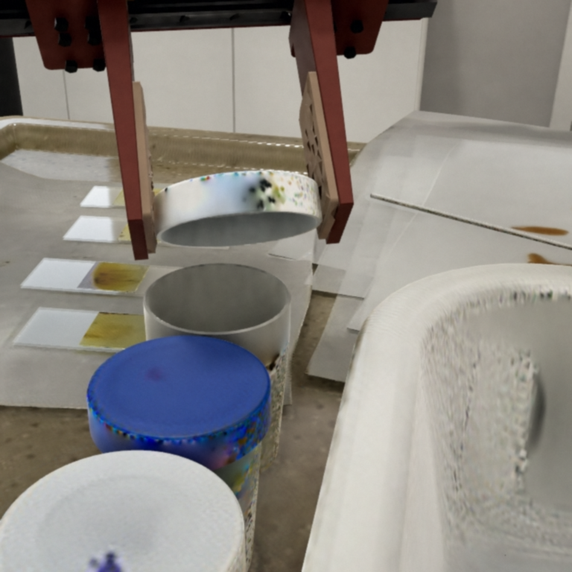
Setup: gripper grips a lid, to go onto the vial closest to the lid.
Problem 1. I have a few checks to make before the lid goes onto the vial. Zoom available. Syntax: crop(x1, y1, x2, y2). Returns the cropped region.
crop(80, 30, 400, 350)
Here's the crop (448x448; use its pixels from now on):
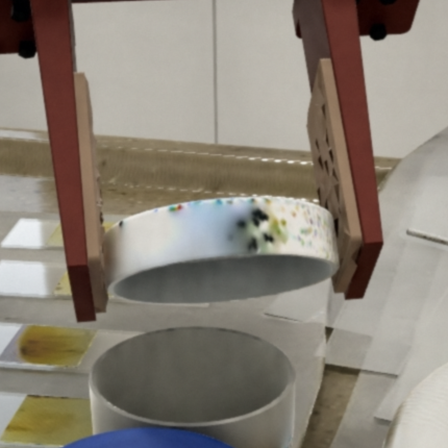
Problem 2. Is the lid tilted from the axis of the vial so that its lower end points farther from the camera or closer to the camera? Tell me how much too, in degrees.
Closer, 36°
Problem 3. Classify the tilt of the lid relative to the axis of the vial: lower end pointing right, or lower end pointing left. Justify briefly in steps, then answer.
Lower end at [223, 281]
10 mm back along its center line: [218, 228]
If it were straight, that would be at [222, 230]
The difference has a component of 4.2 px left
At about 5.52 px/mm, that's 4.2 / 5.52 = 0.8 mm
Its back end leans asin(0.8 / 10) = 5° that way, so its lower end points right
Answer: Right
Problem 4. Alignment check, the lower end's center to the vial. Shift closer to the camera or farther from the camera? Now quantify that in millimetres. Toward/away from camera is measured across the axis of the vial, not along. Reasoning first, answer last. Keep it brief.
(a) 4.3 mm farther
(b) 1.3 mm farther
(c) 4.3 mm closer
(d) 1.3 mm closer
Lower end at [223, 281], vial at [192, 371]
Gap along the axis ≈ 17.9 mm
Pushed straight on, it lands at [224, 367]
Its miss has a component of 3.3 px farther from the camera
Scale that way ≈ 2.53 px/mm
Offset = 3.3 / 2.53 = 1.3 mm
Answer: d
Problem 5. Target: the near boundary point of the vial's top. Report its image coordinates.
[192, 425]
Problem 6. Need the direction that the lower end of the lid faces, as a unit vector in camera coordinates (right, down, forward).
[0.10, 0.99, -0.13]
